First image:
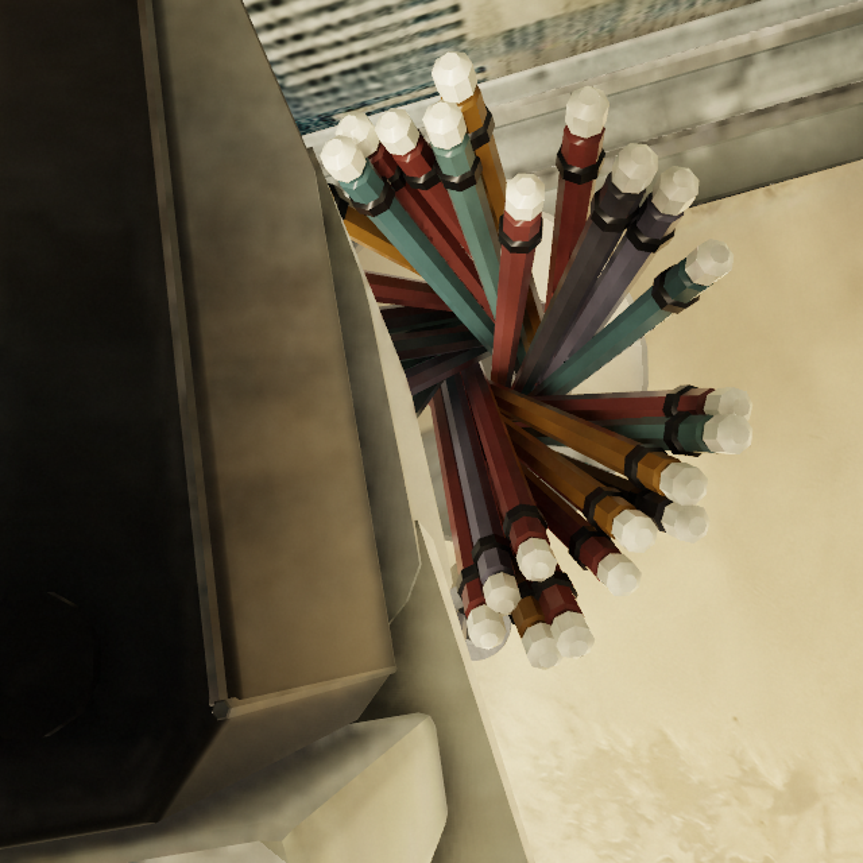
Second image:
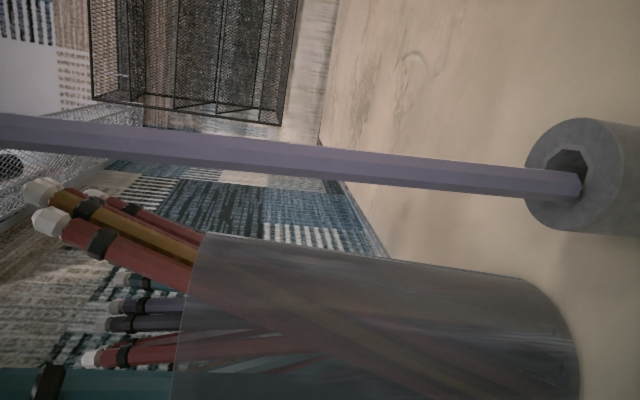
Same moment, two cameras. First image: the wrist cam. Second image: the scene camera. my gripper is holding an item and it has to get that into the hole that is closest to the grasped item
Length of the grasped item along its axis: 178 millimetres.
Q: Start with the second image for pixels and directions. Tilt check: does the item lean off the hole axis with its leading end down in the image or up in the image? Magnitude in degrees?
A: 1.4° up
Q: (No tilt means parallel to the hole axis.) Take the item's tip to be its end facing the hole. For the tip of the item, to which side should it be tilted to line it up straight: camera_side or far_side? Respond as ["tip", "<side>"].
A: ["tip", "far_side"]
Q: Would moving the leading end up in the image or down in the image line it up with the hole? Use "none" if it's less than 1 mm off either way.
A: Up
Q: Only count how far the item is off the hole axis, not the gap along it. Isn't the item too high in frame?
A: No
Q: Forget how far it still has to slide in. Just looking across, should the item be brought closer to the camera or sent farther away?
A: farther away
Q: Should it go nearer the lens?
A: No
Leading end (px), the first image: (456, 621)
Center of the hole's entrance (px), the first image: (471, 622)
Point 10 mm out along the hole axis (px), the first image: (469, 632)
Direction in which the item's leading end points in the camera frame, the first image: [0.06, -0.03, 1.00]
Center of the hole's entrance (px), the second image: (563, 174)
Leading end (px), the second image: (571, 187)
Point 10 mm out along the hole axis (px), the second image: (527, 169)
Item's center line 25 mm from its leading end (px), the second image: (466, 177)
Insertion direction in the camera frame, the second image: [0.98, 0.10, 0.18]
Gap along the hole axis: 1.4 mm
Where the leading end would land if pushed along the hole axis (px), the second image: (576, 188)
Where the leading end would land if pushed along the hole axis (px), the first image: (456, 620)
